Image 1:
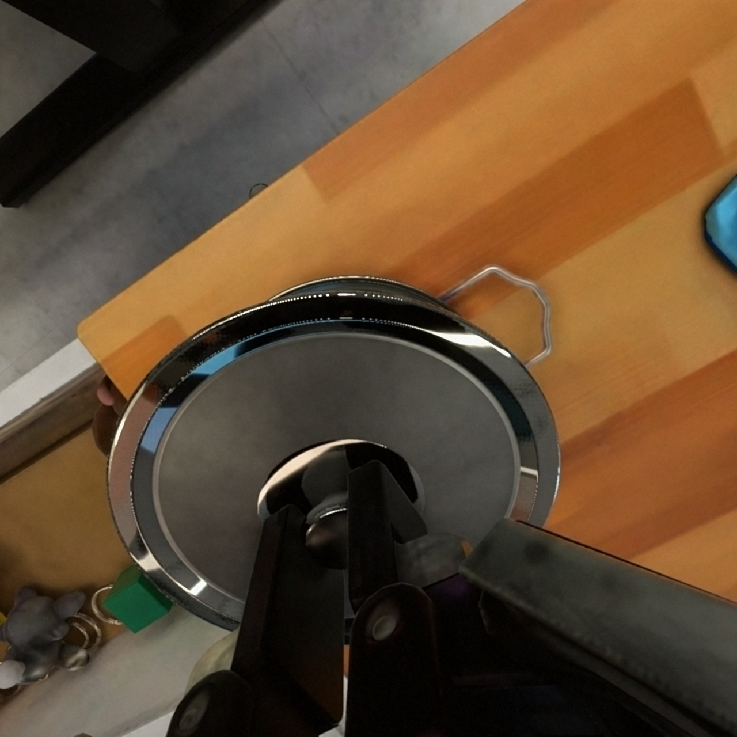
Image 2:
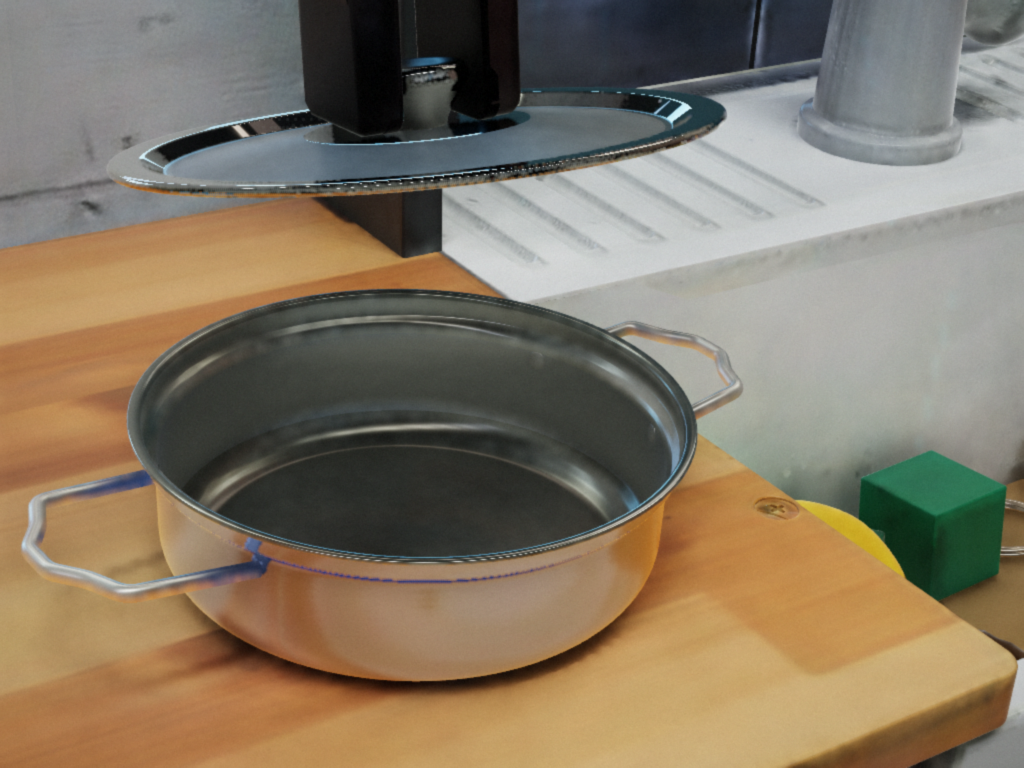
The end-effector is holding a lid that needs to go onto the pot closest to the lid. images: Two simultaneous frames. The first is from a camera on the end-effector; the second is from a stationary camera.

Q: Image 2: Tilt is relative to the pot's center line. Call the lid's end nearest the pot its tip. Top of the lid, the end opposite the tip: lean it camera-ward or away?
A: Camera-ward

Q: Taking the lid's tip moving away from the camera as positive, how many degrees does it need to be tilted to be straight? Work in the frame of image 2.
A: 12.3°

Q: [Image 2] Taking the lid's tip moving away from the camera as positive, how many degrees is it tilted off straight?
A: -12.3°

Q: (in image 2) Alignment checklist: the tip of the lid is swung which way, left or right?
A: right

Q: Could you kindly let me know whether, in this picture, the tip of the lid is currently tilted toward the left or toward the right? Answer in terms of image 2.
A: The tip is tilted toward the right.

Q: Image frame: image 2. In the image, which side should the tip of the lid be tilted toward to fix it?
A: Left

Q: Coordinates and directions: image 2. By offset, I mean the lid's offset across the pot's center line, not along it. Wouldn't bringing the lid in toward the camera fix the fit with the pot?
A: No

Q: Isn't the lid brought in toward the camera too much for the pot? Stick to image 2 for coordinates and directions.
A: Yes

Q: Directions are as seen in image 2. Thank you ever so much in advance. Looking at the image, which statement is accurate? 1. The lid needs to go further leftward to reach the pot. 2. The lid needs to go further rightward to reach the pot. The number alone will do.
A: 2
